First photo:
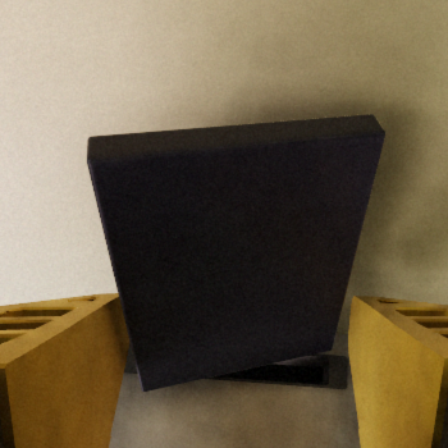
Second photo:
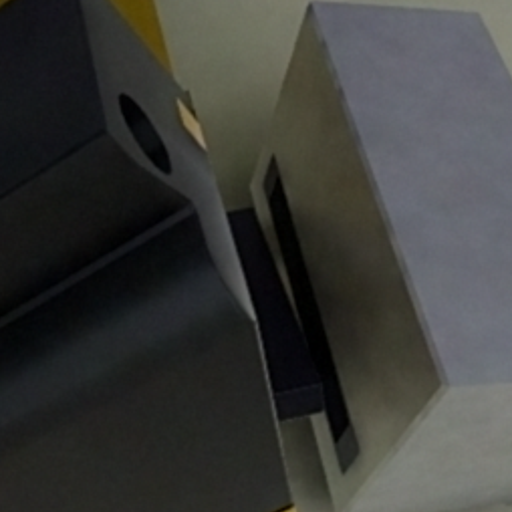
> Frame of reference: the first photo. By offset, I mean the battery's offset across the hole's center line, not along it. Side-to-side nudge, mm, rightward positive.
-1 mm

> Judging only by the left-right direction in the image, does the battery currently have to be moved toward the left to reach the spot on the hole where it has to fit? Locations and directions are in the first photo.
Yes

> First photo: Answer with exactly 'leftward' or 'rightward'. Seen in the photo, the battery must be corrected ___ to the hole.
leftward

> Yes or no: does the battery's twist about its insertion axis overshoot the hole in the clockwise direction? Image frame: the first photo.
No

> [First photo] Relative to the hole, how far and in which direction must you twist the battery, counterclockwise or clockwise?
Twist it 18° clockwise.

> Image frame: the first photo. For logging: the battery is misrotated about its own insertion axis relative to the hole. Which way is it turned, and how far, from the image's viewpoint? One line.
counterclockwise 18 degrees

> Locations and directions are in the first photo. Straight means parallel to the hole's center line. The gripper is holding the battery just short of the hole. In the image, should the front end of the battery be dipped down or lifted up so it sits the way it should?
up
